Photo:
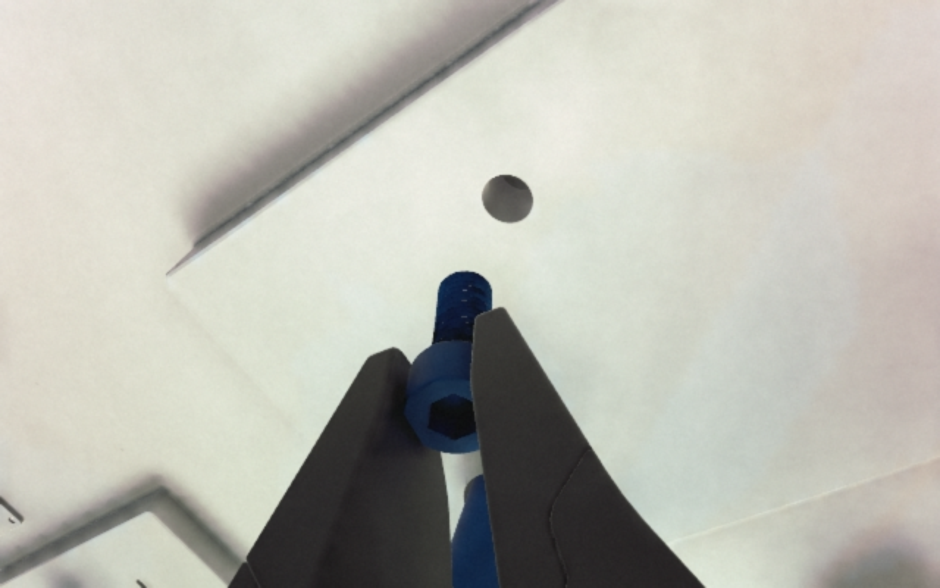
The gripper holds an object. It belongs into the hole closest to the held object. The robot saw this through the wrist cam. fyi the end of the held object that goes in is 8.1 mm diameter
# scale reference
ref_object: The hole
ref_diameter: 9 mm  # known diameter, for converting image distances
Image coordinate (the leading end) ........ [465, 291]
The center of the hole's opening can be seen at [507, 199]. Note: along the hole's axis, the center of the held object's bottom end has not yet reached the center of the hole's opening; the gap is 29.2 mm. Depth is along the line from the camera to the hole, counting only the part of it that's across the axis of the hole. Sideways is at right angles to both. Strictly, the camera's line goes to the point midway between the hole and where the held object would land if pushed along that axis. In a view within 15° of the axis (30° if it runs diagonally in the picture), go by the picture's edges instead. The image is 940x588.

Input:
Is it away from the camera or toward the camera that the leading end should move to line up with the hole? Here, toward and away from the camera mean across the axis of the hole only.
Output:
Toward

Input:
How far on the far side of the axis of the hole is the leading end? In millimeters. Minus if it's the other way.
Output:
1.5

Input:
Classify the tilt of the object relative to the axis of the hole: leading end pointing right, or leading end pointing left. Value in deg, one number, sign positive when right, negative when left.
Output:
-11

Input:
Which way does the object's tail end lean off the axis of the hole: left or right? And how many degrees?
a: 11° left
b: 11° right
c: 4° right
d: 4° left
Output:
b
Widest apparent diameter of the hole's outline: 51 px
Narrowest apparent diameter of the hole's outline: 46 px
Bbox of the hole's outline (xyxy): [482, 175, 532, 222]
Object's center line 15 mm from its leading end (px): [459, 352]
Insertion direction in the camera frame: [0.25, -0.51, 0.82]
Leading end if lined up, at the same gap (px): [465, 282]
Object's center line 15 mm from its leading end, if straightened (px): [437, 347]
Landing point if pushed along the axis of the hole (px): [507, 207]
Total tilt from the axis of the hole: 12°
